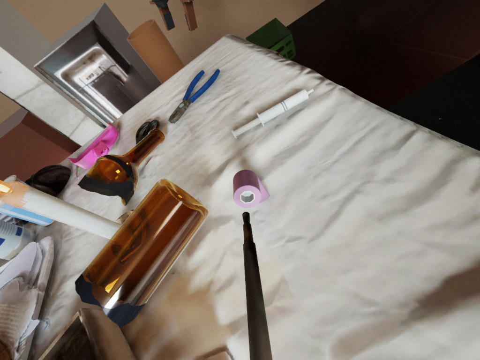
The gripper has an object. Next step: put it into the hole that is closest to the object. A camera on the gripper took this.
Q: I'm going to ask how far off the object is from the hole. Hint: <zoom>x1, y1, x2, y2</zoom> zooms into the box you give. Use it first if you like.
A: <zoom>190, 180, 290, 280</zoom>
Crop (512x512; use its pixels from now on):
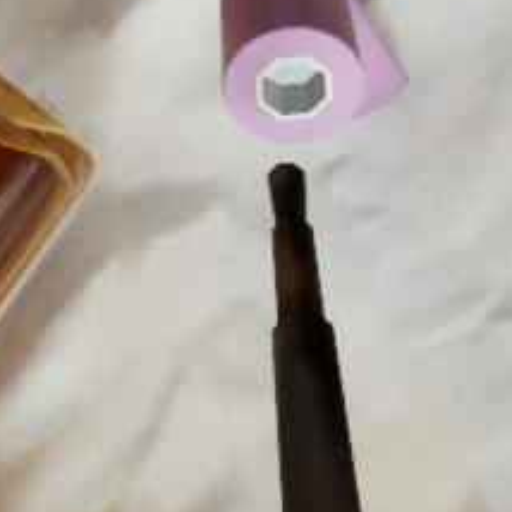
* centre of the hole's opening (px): [294, 88]
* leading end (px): [286, 177]
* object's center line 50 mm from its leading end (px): [304, 351]
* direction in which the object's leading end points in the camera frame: [-0.02, -0.31, 0.95]
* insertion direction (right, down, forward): [-0.04, -0.52, 0.85]
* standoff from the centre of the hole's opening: 2.54 cm
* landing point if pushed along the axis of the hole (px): [277, 90]

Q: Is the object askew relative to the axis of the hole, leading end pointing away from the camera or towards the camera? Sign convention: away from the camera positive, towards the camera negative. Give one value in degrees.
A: 13

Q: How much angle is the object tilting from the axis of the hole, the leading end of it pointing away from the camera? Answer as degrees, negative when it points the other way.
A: 13

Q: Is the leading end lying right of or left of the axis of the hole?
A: left
